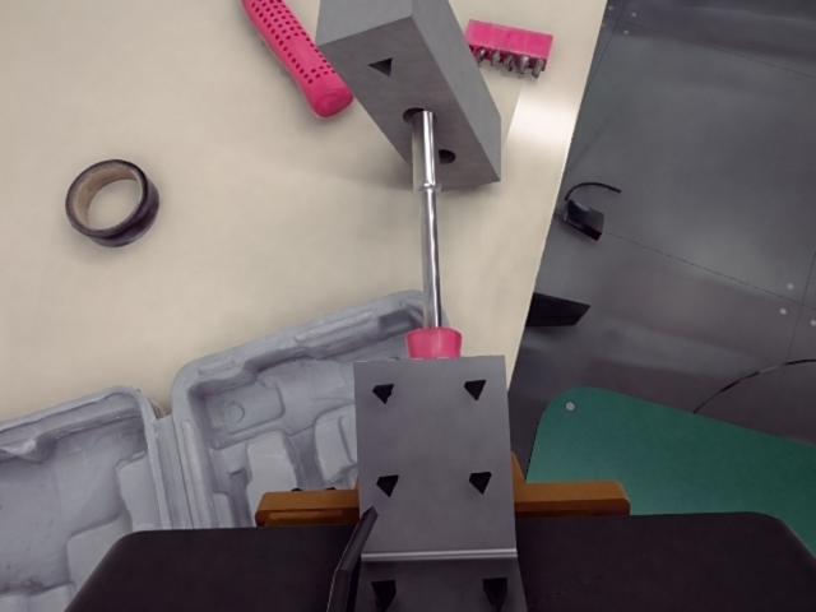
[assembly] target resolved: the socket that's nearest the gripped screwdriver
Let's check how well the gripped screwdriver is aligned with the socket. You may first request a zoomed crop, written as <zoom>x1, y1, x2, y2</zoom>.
<zoom>360, 100, 490, 230</zoom>
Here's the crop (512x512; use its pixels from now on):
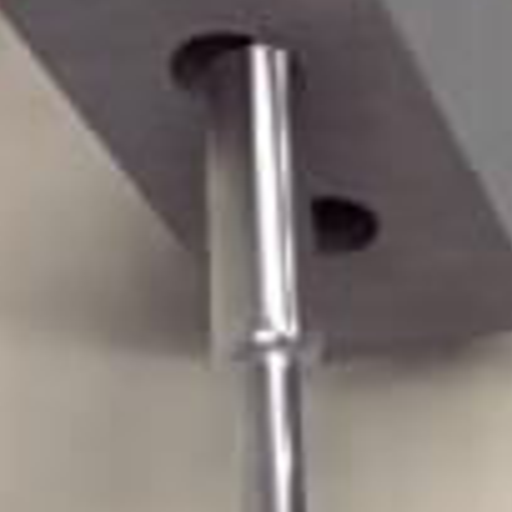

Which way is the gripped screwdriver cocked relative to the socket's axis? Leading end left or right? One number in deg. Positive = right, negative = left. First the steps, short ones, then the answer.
Leading end at (254, 76)
30 mm back along its center line: (266, 337)
If it were straight, that would be at (241, 339)
The difference has a component of 24.7 px right
At about 10.46 px/mm, that's 24.7 / 10.46 = 2.4 mm
Its tail end leans asin(2.4 / 30) = 5° that way, so its leading end points left
=> -5
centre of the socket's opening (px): (224, 69)
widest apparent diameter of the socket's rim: 112 px
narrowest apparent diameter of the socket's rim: 71 px
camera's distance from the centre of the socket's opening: 23.8 cm
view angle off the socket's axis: 53°
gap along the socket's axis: 2.2 mm
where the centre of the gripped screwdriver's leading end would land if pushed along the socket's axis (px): (255, 58)
